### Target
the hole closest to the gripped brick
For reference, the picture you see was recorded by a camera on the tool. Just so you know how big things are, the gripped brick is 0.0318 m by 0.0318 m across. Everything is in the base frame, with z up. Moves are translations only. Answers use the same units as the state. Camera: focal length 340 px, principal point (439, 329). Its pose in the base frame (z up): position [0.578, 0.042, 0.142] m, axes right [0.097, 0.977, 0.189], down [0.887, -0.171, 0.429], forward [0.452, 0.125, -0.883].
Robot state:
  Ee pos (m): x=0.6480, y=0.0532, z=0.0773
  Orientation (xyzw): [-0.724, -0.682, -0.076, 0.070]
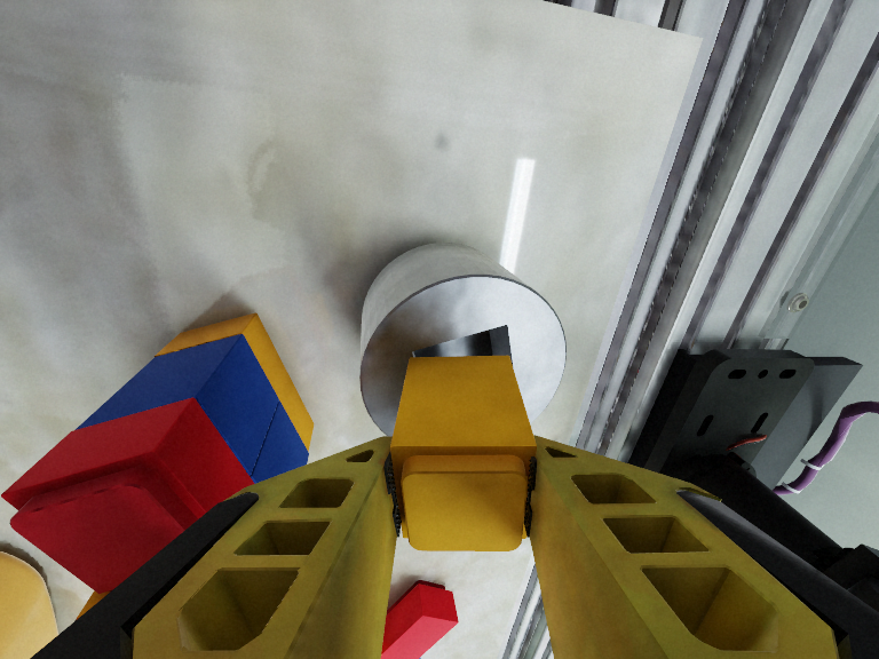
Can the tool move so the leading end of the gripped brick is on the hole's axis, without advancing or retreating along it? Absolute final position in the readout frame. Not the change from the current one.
x=0.6443, y=0.0577, z=0.0773
